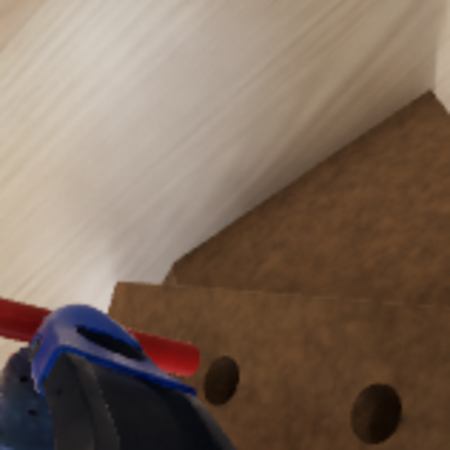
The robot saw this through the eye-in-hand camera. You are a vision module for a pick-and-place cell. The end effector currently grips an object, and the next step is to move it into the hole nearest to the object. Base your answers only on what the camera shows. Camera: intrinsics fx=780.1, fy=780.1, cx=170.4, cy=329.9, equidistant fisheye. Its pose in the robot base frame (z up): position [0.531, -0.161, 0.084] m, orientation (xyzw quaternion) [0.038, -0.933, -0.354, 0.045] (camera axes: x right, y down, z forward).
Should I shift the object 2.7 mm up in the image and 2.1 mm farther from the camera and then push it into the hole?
Not yet. That move goes the wrong way. Swing the object's tail end 4° up in the image, pivoting on its leading end. Shift the object 2.7 mm down in the image and 2.1 mm farther from the camera. Then push it straight in.
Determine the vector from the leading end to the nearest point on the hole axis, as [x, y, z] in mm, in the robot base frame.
[1.7, 2.9, 0.2]
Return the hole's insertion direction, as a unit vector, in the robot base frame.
[-0.83, 0.51, -0.23]
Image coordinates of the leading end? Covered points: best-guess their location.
[195, 361]
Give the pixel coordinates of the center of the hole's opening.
[221, 380]
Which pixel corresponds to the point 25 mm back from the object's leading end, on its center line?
[112, 342]
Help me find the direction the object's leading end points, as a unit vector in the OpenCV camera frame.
[0.76, 0.19, 0.62]
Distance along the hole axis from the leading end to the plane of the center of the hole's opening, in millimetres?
11.6 mm
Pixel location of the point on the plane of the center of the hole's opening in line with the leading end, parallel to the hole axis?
[229, 372]
